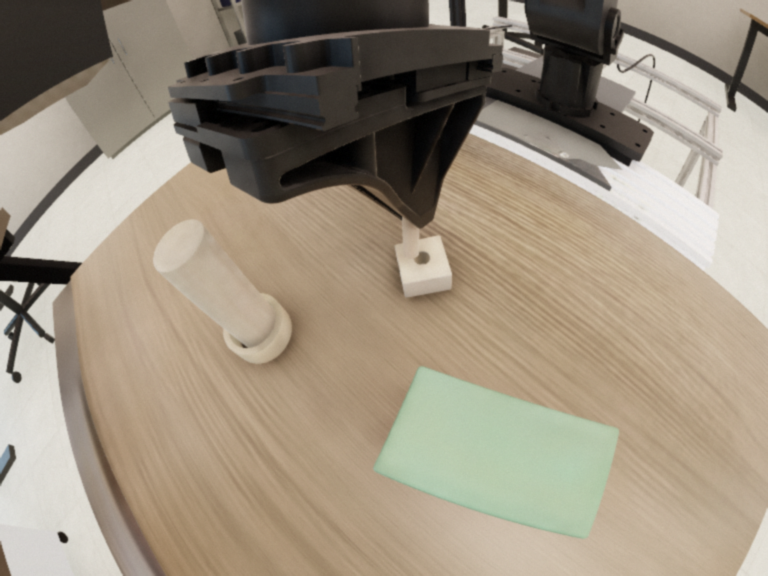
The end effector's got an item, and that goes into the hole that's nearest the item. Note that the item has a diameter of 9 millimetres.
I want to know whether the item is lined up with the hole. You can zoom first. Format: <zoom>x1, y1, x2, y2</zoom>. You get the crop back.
<zoom>360, 190, 460, 290</zoom>
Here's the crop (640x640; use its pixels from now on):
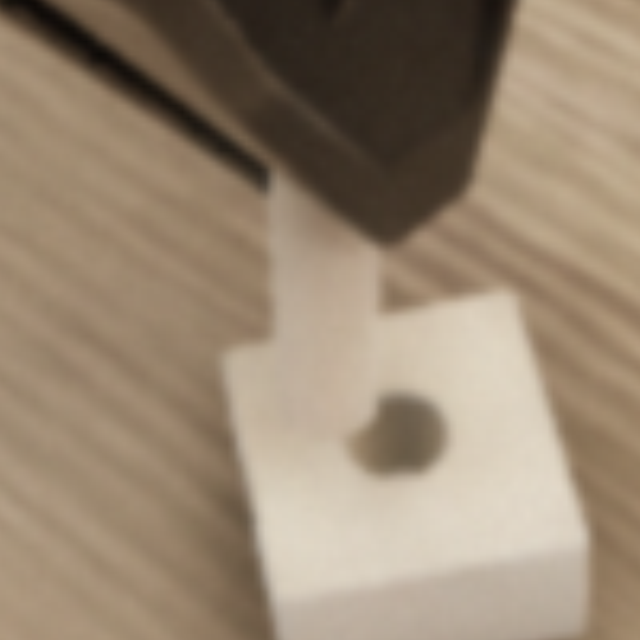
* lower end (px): [325, 408]
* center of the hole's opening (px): [395, 433]
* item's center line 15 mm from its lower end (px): [325, 276]
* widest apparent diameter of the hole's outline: 104 px
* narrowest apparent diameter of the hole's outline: 83 px
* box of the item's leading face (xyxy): [275, 375, 376, 442]
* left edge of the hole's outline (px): [344, 439]
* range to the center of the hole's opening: 19.8 cm
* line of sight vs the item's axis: 48.3°
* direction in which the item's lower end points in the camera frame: [0.05, 0.68, 0.74]
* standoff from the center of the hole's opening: 5.8 mm
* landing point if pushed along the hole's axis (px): [331, 445]
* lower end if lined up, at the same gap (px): [392, 395]
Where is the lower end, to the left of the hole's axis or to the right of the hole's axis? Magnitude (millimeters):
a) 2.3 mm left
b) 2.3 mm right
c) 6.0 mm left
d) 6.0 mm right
c
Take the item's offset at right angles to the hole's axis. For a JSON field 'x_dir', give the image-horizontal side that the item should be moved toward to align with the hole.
right
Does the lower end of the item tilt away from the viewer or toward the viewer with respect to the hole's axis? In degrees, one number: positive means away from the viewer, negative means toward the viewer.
-11.2
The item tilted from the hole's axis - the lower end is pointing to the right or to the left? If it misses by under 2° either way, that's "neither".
left
